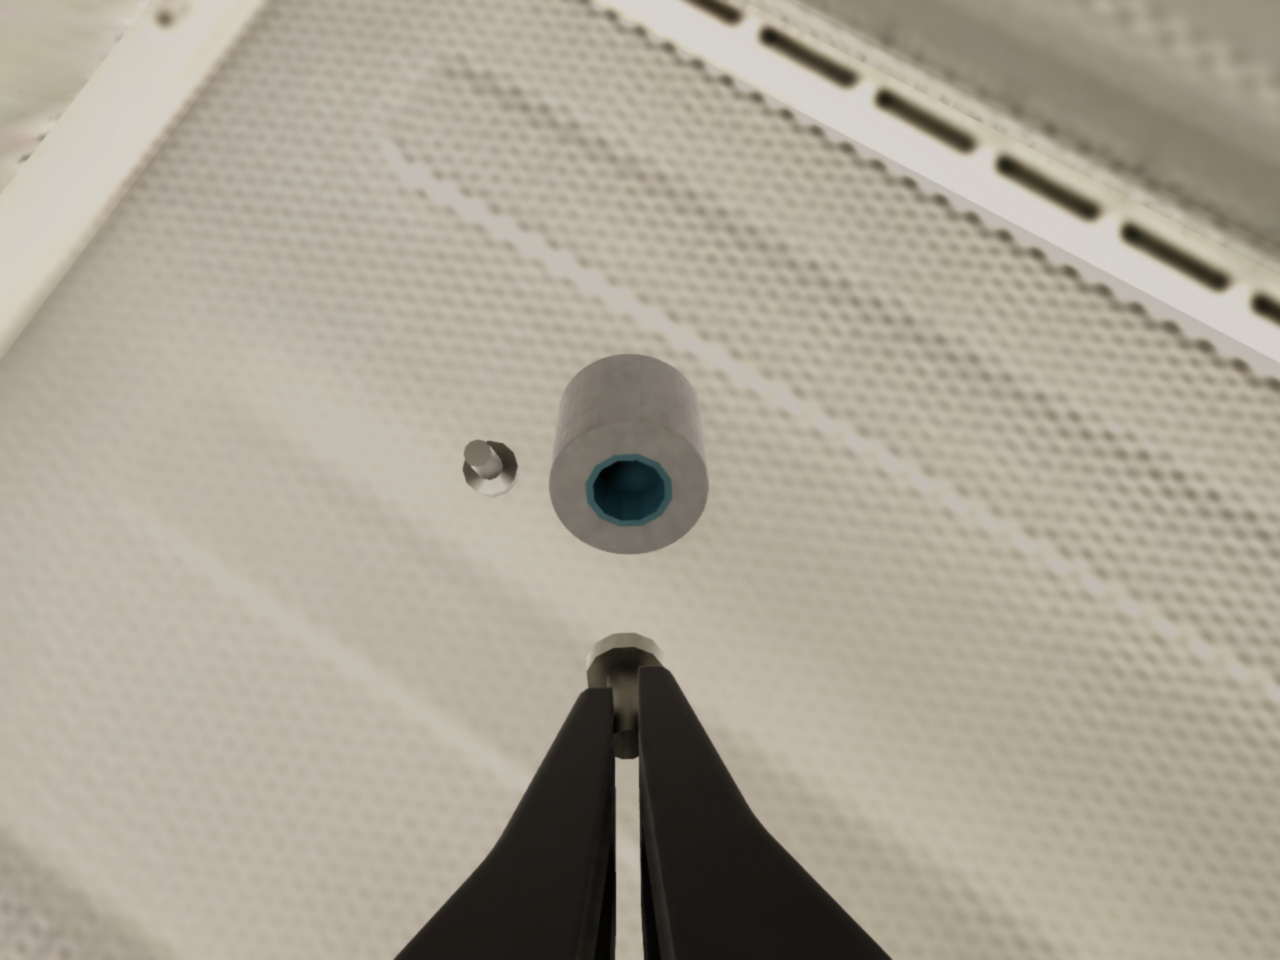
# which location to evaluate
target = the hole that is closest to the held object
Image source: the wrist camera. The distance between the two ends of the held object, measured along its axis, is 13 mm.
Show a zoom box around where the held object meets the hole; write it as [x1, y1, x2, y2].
[410, 320, 900, 810]
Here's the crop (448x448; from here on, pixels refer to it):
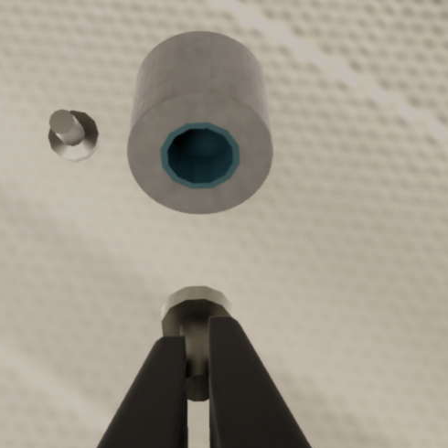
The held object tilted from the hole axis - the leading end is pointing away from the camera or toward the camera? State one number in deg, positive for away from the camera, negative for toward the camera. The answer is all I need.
0.9
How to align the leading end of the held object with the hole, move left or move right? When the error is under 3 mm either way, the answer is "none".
none
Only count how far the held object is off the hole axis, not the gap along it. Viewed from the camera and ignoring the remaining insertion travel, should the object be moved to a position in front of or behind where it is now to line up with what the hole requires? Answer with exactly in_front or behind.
in_front
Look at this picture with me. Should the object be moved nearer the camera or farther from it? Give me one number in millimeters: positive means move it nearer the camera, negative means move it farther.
+2 mm
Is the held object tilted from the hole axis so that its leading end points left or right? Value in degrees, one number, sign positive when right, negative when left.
-0.7
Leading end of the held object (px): (197, 313)
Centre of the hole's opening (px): (200, 156)
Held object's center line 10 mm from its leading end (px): (197, 369)
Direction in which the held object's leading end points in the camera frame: [-0.02, -0.52, 0.85]
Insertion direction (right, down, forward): [0.00, -0.54, 0.84]
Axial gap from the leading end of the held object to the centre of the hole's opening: 3.3 cm
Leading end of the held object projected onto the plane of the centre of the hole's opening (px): (198, 169)
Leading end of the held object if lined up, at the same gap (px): (199, 298)
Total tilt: 1.2°
